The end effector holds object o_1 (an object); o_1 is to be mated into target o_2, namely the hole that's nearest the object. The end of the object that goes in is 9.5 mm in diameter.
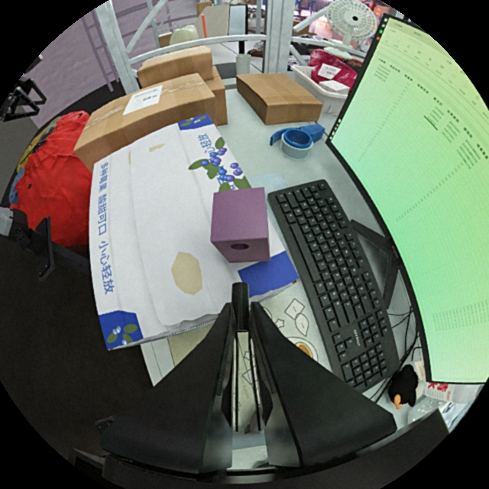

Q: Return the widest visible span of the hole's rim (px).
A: 19 px
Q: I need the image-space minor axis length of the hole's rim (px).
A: 6 px
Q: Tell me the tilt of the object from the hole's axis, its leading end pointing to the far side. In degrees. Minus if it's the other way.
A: 12
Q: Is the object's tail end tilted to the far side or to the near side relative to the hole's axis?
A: near side
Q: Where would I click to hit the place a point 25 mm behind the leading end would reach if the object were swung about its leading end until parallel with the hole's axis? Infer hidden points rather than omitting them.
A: (240, 330)
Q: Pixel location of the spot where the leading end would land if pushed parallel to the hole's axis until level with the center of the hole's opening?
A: (239, 244)
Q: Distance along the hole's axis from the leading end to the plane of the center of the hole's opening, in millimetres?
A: 23.6 mm
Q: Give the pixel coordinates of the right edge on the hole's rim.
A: (249, 246)
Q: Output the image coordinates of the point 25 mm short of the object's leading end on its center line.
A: (240, 330)
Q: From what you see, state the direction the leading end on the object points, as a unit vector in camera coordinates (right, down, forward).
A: [-0.01, -0.84, 0.54]
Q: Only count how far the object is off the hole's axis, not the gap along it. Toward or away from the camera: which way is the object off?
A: Toward the camera
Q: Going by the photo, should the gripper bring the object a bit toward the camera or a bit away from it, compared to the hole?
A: A bit away from the camera, 4.2 mm.
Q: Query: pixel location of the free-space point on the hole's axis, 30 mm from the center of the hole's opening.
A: (240, 297)
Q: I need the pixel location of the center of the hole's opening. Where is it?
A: (239, 246)
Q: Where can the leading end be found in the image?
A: (240, 284)
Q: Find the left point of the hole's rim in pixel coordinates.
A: (230, 246)
